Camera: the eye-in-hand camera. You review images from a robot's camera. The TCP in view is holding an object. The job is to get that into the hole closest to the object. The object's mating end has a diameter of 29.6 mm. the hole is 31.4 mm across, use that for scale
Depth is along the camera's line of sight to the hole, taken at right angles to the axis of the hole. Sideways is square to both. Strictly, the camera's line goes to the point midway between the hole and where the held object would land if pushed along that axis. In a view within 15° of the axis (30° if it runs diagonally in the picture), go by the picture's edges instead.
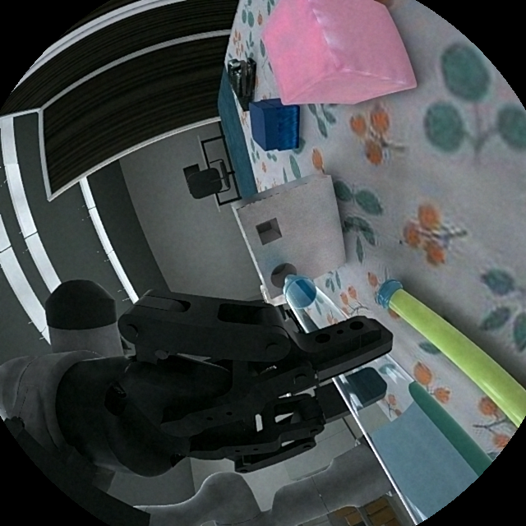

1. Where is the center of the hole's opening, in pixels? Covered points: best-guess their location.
(284, 275)
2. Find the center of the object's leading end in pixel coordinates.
(290, 279)
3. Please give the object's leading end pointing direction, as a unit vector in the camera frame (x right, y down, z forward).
[-0.12, -0.22, 0.97]
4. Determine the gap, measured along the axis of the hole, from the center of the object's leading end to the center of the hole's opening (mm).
1.8
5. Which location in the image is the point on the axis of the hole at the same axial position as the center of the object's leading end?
(284, 276)
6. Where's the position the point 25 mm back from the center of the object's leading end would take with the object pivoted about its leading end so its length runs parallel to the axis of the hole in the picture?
(299, 290)
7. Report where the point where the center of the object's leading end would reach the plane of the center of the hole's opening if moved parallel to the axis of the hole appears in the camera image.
(289, 278)
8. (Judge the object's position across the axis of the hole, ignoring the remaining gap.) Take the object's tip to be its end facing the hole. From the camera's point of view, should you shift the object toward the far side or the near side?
The near side
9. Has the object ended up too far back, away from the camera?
Yes
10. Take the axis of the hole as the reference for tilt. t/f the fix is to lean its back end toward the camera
false
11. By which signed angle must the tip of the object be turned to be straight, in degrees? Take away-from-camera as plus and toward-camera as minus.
-15°
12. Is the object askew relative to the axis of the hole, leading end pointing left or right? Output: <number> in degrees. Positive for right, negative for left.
0
